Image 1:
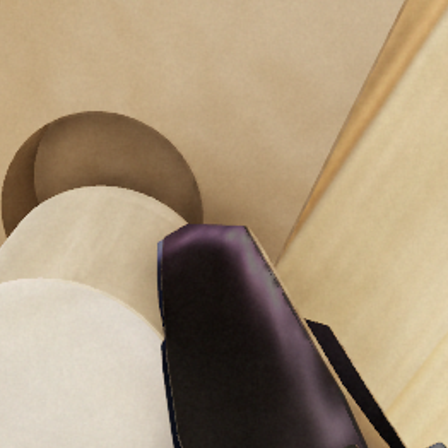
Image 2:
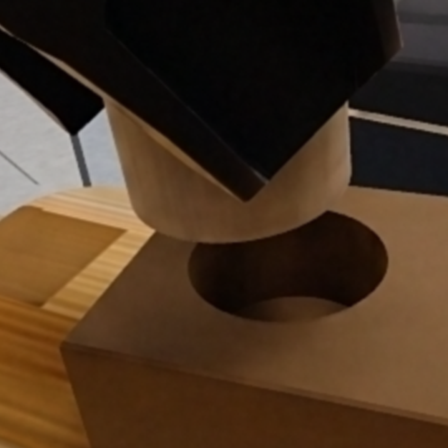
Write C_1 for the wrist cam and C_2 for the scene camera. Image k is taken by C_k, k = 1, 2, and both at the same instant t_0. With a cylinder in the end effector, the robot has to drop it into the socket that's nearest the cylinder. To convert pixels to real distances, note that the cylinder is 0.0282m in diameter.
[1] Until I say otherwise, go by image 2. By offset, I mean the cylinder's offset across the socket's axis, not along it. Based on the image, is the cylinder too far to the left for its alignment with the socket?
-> Yes

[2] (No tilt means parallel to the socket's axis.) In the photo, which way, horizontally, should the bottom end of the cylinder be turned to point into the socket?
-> Left

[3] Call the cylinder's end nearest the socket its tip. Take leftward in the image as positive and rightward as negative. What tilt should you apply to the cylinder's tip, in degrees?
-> 3°

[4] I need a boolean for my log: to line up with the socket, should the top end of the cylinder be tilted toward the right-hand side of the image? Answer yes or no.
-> yes

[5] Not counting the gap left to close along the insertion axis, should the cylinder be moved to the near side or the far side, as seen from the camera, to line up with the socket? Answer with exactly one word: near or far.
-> far

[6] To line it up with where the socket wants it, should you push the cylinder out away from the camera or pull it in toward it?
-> Push out

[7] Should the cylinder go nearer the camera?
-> No
